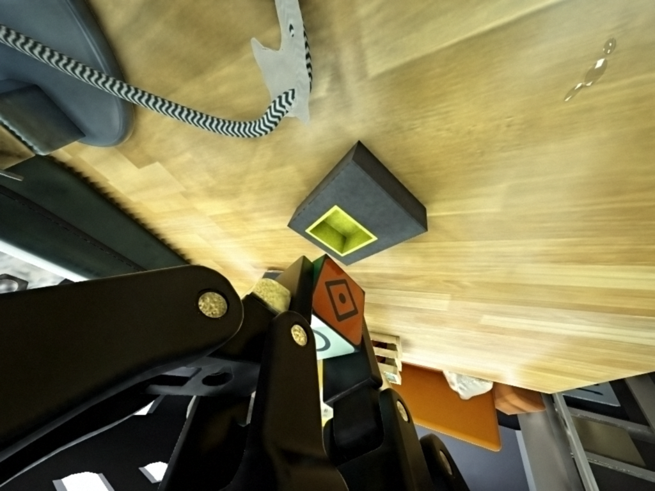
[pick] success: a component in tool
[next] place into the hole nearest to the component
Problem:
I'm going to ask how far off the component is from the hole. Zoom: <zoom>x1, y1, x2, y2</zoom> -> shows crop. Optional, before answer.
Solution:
<zoom>180, 160, 430, 410</zoom>
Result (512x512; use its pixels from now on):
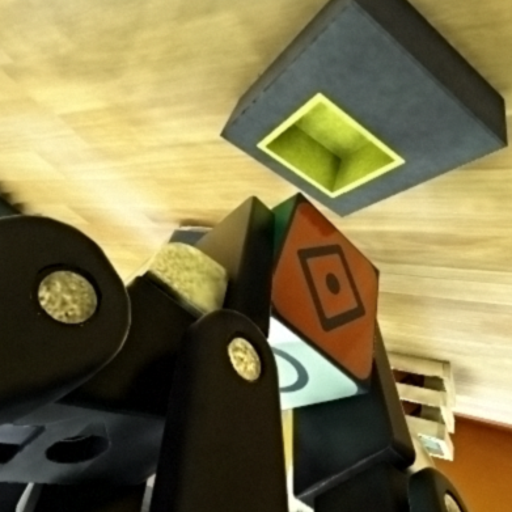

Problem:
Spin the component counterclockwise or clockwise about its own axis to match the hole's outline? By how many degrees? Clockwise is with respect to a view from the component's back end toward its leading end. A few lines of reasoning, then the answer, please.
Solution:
Across its leading end, its midline runs from (255, 217) to (334, 288)
Matched to the hole, that would run from (251, 220) to (338, 286)
So it's rolled about 6° clockwise
Answer: counterclockwise, 6 degrees

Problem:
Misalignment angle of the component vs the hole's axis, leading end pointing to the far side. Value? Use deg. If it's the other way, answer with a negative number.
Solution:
16

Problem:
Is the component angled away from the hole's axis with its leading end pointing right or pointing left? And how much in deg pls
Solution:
0 degrees

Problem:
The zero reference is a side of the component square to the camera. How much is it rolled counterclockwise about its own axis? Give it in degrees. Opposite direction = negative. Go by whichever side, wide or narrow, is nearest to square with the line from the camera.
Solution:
-36

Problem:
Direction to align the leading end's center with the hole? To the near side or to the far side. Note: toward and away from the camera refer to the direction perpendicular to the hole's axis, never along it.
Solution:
far side

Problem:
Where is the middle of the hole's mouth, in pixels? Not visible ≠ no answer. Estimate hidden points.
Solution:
(327, 153)

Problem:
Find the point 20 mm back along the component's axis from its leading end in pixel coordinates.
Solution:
(276, 325)

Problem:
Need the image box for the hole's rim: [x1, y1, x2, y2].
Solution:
[264, 101, 395, 193]

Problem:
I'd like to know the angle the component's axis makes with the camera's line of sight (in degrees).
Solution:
49 degrees

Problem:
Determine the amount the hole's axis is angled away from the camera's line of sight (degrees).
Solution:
50 degrees

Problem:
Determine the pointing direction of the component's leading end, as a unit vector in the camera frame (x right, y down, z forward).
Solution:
[0.21, -0.58, 0.79]

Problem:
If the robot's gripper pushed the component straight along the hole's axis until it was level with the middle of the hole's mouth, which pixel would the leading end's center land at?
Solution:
(333, 133)
